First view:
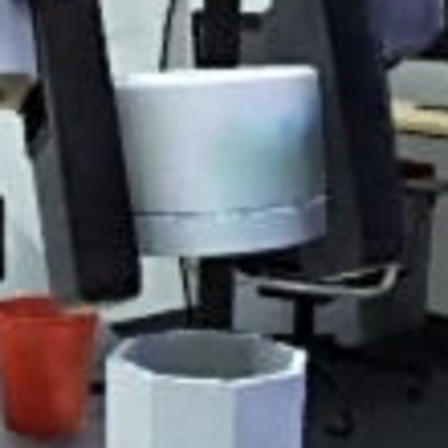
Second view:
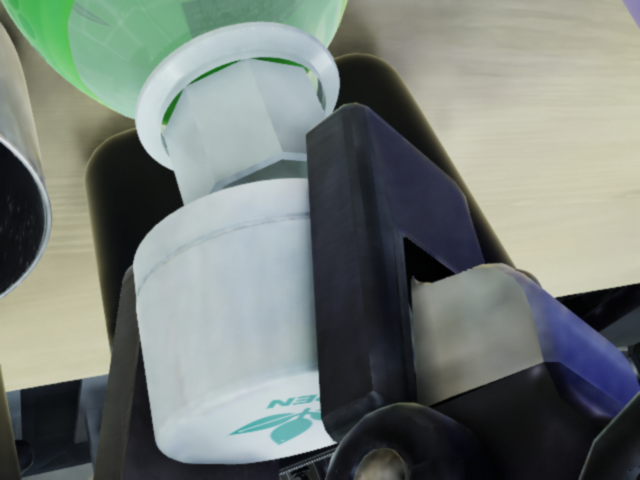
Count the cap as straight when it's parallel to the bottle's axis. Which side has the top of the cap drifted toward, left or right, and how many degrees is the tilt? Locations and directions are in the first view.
Left, 5.2°
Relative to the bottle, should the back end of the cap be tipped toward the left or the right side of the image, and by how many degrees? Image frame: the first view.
Toward the right side, 5.2 degrees
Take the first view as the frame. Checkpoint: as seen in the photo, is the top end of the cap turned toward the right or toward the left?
left
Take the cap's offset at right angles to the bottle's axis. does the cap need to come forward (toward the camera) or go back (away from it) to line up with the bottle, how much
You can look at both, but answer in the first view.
forward, 12.2 mm
